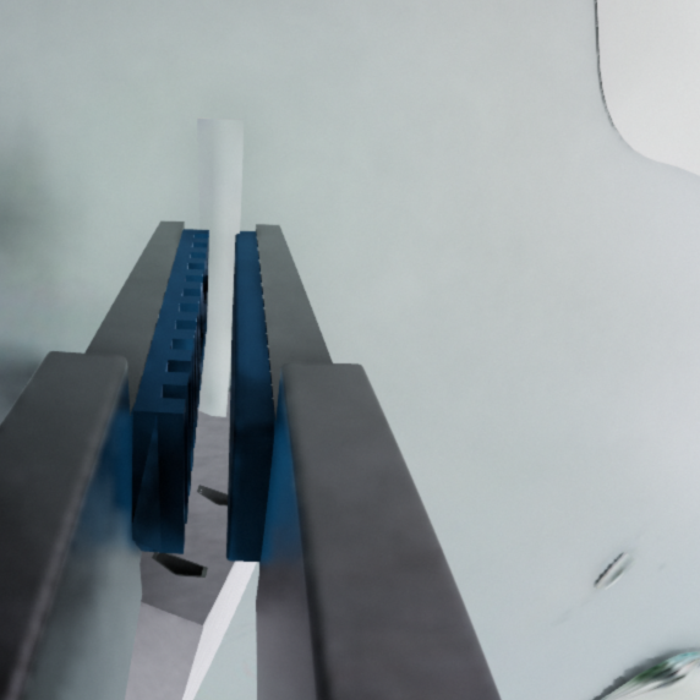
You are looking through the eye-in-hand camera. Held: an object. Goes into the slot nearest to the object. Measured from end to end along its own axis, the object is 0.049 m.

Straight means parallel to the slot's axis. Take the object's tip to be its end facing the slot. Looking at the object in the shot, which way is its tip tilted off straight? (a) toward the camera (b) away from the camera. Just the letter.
b
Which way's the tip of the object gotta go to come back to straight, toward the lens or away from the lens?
Toward
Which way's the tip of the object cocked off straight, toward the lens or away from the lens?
Away
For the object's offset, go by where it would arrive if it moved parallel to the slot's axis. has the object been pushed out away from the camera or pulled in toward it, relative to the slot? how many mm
pushed out away from the camera, 1.6 mm
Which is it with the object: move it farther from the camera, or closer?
Move it closer to the camera, 1.6 mm.
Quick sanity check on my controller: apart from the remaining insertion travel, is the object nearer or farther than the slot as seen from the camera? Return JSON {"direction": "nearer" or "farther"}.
{"direction": "farther"}
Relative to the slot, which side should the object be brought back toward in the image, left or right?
Right
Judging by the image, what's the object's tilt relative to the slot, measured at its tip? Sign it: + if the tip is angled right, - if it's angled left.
8°
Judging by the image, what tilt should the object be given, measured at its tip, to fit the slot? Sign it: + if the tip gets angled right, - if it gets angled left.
-8°
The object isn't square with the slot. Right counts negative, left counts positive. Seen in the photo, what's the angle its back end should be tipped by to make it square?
-8°
